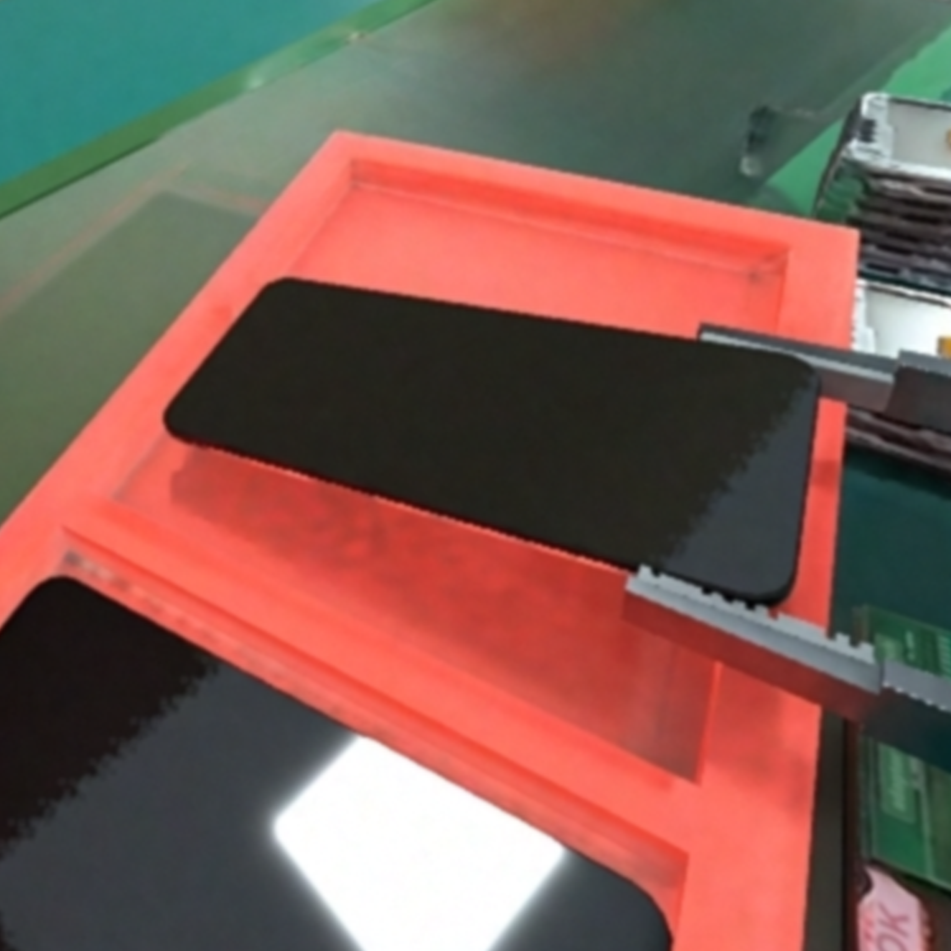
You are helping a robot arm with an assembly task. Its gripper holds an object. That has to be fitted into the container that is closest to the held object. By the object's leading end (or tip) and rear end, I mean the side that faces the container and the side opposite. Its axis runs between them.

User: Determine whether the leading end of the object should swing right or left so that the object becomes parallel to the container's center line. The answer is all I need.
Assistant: left

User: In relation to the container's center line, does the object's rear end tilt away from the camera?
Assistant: yes

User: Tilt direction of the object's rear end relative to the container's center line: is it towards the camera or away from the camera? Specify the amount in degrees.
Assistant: away, 3°

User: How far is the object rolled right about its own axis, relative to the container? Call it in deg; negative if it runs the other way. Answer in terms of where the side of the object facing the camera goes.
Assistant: 0

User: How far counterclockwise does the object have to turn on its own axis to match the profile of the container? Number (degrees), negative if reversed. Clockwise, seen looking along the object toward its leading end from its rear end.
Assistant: 0

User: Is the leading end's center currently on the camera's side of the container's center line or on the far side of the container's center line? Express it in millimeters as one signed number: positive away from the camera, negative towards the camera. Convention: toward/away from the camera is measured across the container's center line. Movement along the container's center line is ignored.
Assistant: 10

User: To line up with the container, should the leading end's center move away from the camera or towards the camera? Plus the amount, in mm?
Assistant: towards, 10 mm

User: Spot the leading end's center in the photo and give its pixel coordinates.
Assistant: (460, 410)

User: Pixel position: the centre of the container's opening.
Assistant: (405, 481)

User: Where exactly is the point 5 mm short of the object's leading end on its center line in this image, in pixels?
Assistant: (458, 397)

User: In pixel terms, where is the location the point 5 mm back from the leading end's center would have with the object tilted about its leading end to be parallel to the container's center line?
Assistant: (461, 397)

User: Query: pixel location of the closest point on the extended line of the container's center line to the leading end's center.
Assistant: (404, 435)

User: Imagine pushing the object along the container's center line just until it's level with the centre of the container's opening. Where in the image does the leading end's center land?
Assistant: (458, 456)
